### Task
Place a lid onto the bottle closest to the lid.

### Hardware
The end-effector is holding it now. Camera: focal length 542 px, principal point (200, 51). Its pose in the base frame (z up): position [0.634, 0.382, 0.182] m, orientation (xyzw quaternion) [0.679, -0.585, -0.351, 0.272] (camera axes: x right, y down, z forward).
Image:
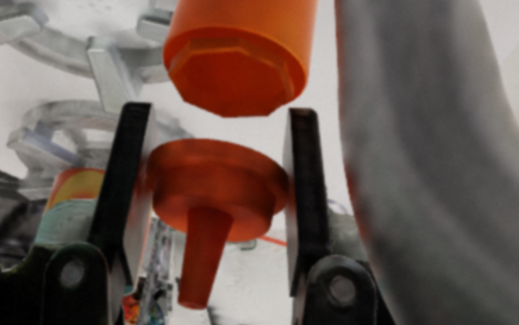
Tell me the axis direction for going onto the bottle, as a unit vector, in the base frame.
[0.00, 0.00, -1.00]

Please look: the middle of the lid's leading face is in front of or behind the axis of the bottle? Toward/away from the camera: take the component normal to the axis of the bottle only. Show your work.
Leading end at (217, 172), bottle at (229, 86)
Gap along the axis ≈ 13.4 mm
Pushed straight on, it lands at (225, 125)
Its miss has a component of 39.5 px away from the viewer
Scale that way ≈ 2.17 px/mm
Offset = 39.5 / 2.17 = 18.2 mm
So: Behind

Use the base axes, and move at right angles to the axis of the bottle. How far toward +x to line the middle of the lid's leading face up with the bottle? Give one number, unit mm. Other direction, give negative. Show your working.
Move to the right ≈ -0.3 mm, along [0.03, -1.00, 0.00]
Move away from the viewer ≈ -18.2 mm, along [-1.00, -0.03, 0.00]
x: -0.3 × 0.03 + -18.2 × -1.0 = 18.2 mm
So: +18.2

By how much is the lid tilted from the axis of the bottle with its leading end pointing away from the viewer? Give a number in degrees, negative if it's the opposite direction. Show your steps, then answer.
If it were straight, the lid would be seen about 65° from end-on
It's seen about 64° from end-on
Its tail end leans 65 - 64 = 1° toward the viewer, so its leading end points away from the viewer
So: +1

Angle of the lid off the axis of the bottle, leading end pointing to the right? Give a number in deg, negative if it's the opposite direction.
-1

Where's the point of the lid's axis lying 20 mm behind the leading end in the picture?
(206, 254)

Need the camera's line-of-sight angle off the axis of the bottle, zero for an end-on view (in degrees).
56

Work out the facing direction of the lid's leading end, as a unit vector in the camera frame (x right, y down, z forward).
[0.15, -0.77, 0.62]

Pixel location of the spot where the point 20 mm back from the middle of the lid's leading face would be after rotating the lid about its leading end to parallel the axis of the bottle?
(205, 255)

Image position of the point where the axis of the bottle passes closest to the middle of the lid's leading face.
(221, 136)

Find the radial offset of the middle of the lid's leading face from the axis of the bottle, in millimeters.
18.2
